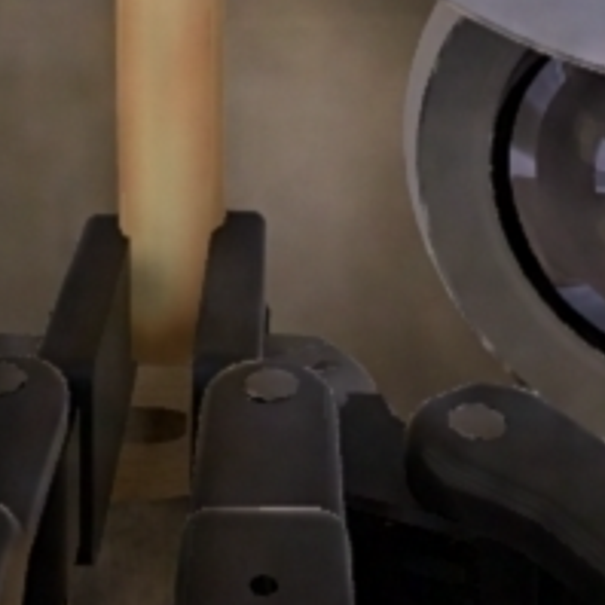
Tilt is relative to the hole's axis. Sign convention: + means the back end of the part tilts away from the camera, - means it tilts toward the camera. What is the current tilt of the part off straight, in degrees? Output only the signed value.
-14
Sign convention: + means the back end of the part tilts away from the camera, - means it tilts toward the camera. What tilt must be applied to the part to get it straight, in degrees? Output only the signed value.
+14
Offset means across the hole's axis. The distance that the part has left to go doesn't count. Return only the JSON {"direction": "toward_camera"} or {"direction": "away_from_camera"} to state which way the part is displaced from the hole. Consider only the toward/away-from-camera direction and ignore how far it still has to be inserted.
{"direction": "toward_camera"}
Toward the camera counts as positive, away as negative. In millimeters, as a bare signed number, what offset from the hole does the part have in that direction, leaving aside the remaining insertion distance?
2.9
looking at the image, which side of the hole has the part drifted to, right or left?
right
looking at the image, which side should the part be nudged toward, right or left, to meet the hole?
left
